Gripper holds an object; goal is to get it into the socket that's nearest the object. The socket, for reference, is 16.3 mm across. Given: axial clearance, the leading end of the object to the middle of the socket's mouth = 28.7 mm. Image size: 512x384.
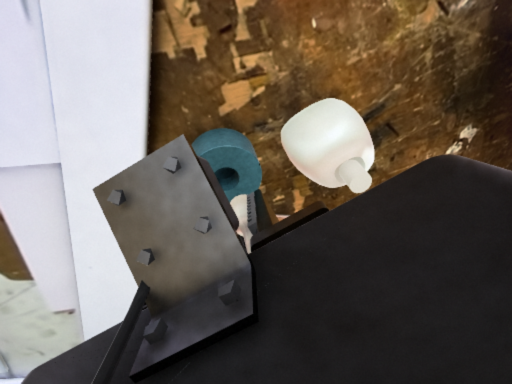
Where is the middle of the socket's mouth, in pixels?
(225, 179)
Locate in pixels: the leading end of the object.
(242, 205)
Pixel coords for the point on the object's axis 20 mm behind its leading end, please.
(248, 230)
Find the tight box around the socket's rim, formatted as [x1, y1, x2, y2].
[211, 167, 239, 190]
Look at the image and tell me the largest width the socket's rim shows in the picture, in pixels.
28 px
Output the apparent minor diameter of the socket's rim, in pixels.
23 px
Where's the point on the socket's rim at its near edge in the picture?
(222, 167)
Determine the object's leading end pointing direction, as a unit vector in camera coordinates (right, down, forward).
[-0.17, -0.56, 0.81]
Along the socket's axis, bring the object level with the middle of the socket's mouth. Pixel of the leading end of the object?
(235, 176)
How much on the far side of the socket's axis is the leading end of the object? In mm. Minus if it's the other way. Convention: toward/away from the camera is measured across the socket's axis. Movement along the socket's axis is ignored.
-1
